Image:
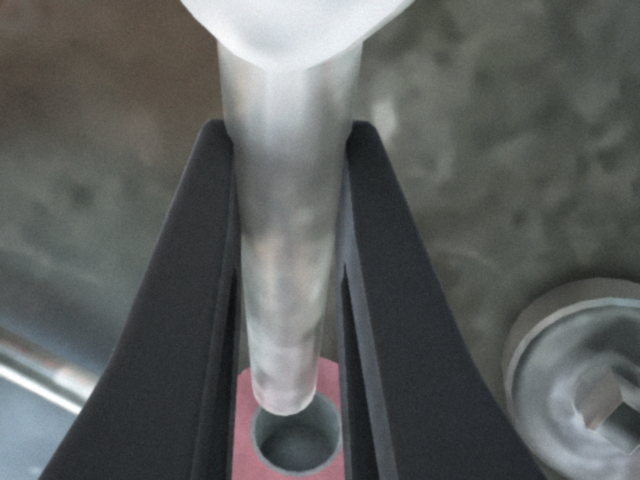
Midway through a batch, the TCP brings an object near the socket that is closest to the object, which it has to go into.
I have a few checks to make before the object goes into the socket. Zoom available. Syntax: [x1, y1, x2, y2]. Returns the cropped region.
[130, 150, 460, 480]
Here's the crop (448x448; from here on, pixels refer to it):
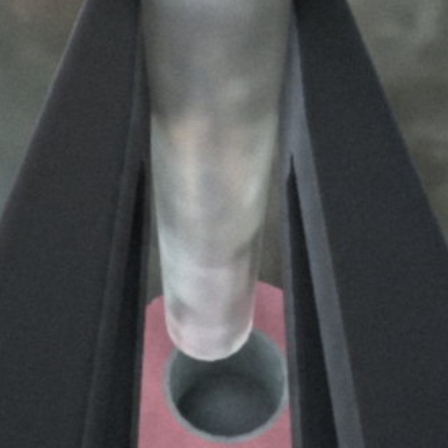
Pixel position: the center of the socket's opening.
(227, 380)
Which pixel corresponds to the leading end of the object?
(209, 322)
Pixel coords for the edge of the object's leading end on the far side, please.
(211, 281)
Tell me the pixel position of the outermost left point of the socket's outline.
(168, 378)
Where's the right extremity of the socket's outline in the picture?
(285, 382)
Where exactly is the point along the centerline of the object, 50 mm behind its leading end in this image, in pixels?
(212, 156)
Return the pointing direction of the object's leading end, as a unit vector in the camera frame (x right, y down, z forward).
[-0.05, 0.52, 0.86]
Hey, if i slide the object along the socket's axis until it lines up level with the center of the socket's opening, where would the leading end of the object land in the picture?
(208, 363)
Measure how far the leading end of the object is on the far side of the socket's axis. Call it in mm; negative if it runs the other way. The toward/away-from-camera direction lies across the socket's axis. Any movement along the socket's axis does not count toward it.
2.6
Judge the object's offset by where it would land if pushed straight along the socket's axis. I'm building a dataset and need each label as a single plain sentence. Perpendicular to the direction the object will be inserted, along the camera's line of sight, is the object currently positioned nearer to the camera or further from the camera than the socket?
It is positioned further from the camera.
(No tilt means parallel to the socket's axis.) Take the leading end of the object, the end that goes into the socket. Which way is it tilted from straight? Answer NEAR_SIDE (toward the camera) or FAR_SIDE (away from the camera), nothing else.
FAR_SIDE
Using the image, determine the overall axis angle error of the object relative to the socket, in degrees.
6.8°
